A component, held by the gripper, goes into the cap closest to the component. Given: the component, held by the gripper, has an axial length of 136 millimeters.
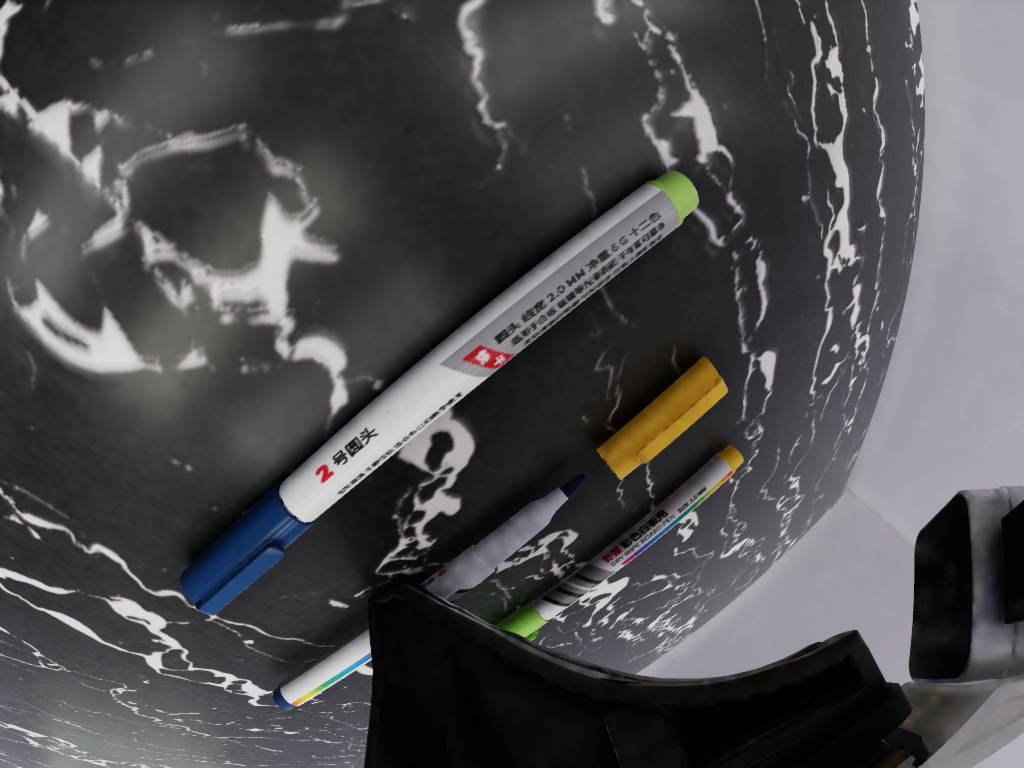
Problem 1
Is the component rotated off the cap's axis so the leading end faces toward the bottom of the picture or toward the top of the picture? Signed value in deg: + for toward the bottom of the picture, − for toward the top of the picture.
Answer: -2

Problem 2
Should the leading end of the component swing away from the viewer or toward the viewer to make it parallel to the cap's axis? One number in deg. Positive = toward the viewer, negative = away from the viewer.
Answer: 1
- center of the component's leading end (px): (584, 474)
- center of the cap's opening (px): (608, 465)
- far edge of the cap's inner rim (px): (607, 465)
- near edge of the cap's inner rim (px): (608, 464)
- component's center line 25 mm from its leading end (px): (515, 532)
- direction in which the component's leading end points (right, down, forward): [0.76, -0.65, 0.01]
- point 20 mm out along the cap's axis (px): (551, 509)
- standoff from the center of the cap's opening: 7 mm
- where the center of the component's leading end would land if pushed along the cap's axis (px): (603, 459)
